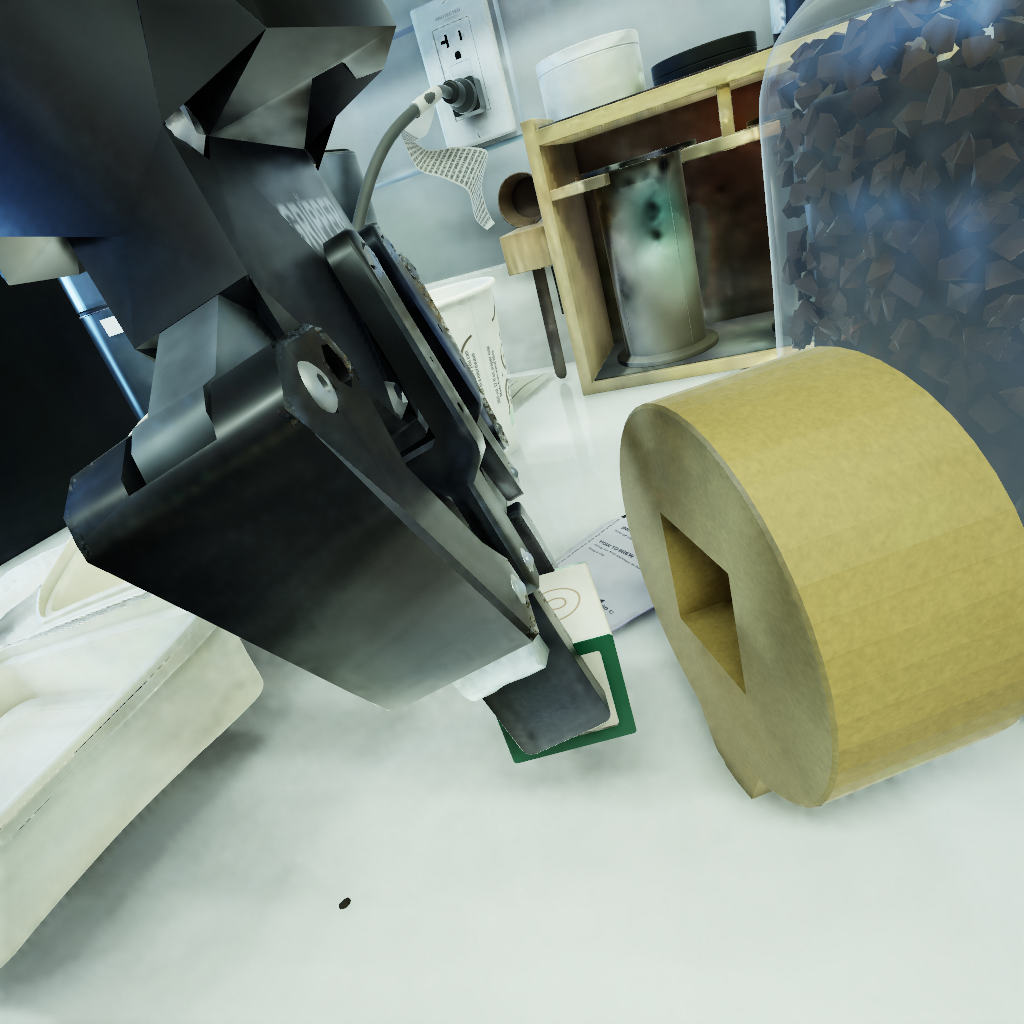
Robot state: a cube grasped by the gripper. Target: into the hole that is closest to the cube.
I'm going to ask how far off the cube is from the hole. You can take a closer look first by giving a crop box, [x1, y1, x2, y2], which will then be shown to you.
[490, 410, 880, 800]
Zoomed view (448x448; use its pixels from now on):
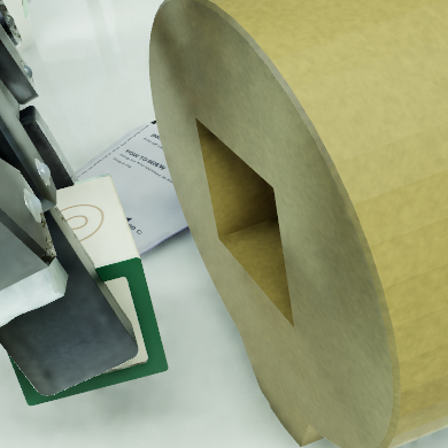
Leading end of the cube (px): (138, 267)
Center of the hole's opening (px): (242, 216)
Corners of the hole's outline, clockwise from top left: (194, 116), (273, 188), (294, 328), (218, 238)
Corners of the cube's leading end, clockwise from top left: (110, 171), (140, 256), (169, 370), (137, 275)
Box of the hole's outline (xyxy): [194, 116, 294, 328]
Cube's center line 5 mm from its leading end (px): (115, 273)
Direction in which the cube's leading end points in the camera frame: [0.96, -0.27, -0.05]
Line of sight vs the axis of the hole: 72.7 degrees
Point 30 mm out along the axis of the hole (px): (108, 266)
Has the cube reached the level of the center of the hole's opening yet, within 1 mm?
No
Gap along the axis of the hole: 24 mm
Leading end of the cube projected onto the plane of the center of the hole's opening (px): (242, 228)
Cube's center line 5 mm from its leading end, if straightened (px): (116, 275)
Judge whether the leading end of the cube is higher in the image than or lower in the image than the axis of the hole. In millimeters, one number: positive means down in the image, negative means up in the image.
2
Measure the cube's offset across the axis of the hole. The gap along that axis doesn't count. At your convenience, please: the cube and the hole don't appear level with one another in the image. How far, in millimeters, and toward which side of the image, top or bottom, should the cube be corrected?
Toward the top, 2 mm
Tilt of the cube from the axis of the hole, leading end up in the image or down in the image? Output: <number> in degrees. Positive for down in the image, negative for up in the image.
5.1
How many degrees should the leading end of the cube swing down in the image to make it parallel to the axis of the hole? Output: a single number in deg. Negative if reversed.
-5.1
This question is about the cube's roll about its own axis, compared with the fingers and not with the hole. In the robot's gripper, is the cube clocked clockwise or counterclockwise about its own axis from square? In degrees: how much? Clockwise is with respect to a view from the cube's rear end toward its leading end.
Clockwise, 1.5 degrees
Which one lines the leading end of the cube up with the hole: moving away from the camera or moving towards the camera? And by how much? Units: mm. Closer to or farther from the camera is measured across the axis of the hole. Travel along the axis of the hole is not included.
Towards, 3 mm
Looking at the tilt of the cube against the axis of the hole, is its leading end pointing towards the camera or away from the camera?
Towards
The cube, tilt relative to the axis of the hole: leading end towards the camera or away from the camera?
Towards
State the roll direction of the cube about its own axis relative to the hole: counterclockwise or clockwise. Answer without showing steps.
Clockwise
